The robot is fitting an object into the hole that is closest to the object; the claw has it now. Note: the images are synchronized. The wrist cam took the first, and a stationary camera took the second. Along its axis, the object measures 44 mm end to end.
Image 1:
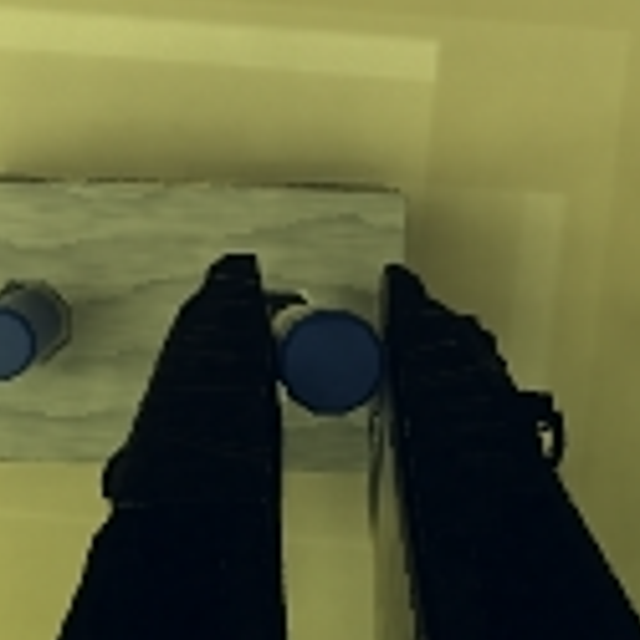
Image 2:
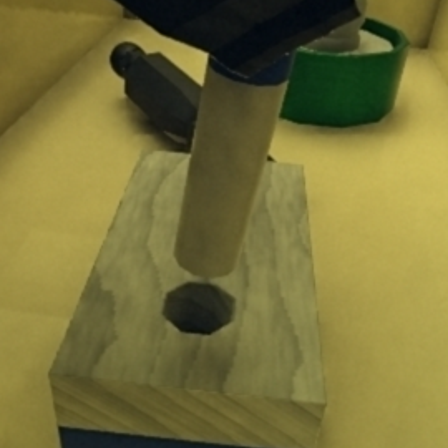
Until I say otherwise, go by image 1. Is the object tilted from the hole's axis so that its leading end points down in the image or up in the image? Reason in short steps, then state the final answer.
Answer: Leading end at (303, 342)
30 mm back along its center line: (320, 354)
If it were straight, that would be at (310, 393)
The difference has a component of 39.0 px up in the image
At about 10.76 px/mm, that's 39.0 / 10.76 = 3.6 mm
Its tail end leans asin(3.6 / 30) = 7° that way, so its leading end points down in the image
Final answer: Down
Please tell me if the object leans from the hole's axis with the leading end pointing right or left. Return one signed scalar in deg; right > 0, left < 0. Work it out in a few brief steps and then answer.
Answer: Leading end at (303, 342)
30 mm back along its center line: (320, 354)
If it were straight, that would be at (310, 393)
The difference has a component of 9.8 px right
At about 11.02 px/mm, that's 9.8 / 11.02 = 0.9 mm
Its tail end leans asin(0.9 / 30) = 2° that way, so its leading end points left
Final answer: -2
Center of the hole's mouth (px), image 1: (280, 332)
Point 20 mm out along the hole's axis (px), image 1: (281, 359)
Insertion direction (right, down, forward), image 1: [0.05, -0.10, 0.99]
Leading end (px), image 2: (205, 256)
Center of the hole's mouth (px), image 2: (199, 306)
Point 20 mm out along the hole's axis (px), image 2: (205, 194)
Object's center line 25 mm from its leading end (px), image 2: (244, 85)
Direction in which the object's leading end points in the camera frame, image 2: [-0.18, 0.79, 0.58]
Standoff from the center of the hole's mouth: 11.7 mm
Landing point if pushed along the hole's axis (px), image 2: (201, 318)
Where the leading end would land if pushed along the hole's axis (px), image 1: (300, 327)
